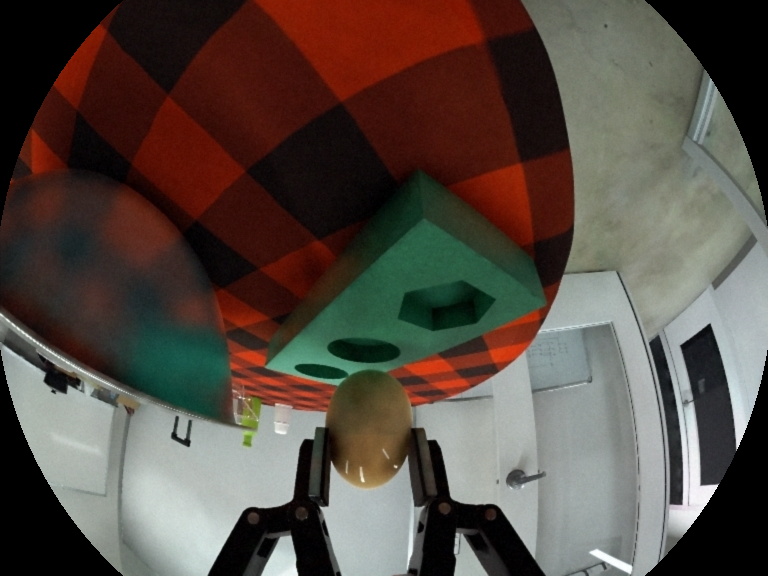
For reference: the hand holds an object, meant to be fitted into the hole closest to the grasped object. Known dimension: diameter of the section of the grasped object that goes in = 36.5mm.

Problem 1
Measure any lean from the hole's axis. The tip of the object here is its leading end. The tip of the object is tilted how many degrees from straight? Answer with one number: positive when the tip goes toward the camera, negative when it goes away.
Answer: +12°
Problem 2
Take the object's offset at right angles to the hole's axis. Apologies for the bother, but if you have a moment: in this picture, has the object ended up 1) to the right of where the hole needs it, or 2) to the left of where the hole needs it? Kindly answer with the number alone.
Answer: 1
